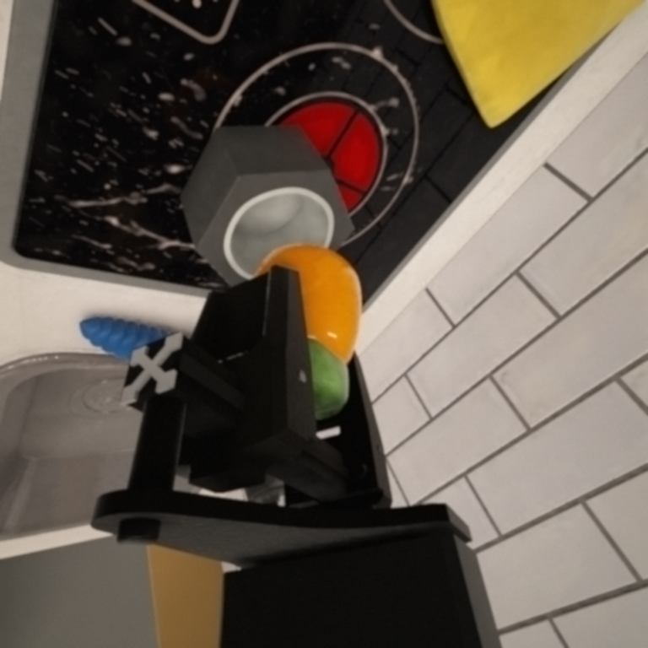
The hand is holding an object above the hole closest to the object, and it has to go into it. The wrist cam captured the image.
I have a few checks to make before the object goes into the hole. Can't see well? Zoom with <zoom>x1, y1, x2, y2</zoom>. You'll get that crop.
<zoom>180, 110, 420, 350</zoom>
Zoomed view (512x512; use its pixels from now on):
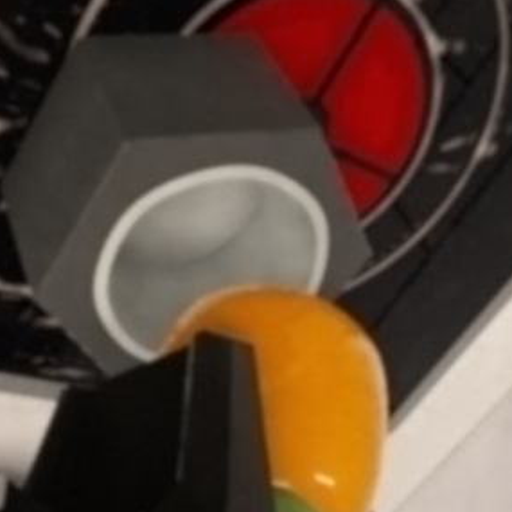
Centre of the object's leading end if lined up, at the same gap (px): (258, 362)
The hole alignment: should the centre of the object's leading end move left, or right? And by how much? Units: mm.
3.8 mm left
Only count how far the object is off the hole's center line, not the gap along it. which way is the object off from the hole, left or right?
right
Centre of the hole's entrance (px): (215, 276)
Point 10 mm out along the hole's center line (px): (233, 313)
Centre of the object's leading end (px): (275, 344)
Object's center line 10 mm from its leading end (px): (266, 394)
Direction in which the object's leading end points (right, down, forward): [0.11, -0.85, 0.52]
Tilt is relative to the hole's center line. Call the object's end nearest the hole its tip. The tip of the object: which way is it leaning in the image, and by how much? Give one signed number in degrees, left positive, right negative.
-28°
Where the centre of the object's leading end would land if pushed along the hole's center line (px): (231, 258)
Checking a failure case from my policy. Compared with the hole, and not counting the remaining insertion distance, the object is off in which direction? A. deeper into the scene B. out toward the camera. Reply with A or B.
B
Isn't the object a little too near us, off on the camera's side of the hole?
Yes
